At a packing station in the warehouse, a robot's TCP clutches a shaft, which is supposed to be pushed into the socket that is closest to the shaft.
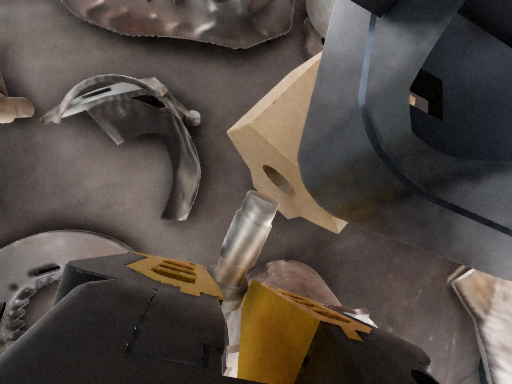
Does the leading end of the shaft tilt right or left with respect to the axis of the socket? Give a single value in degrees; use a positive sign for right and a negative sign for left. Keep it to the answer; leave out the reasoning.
-20
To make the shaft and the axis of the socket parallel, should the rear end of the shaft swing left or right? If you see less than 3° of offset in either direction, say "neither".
Left
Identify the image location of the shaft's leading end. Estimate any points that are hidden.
(264, 196)
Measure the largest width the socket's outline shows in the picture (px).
45 px
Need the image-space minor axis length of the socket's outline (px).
12 px
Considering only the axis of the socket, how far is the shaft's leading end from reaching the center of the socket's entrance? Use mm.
9.4 mm
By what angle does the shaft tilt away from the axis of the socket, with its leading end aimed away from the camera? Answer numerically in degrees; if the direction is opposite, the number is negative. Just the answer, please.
-19
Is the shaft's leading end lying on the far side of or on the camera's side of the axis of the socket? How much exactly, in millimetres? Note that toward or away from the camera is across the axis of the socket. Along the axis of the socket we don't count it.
Camera's side, 1.8 mm
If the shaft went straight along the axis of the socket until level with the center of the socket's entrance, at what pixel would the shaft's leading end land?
(279, 180)
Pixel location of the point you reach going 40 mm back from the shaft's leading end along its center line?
(227, 279)
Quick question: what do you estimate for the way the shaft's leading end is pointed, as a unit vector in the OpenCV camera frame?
[0.40, -0.90, -0.16]
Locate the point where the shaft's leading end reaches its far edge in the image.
(264, 193)
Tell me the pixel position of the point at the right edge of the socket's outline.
(295, 197)
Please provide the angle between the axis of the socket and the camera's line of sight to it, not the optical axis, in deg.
76°
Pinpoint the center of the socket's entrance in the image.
(278, 181)
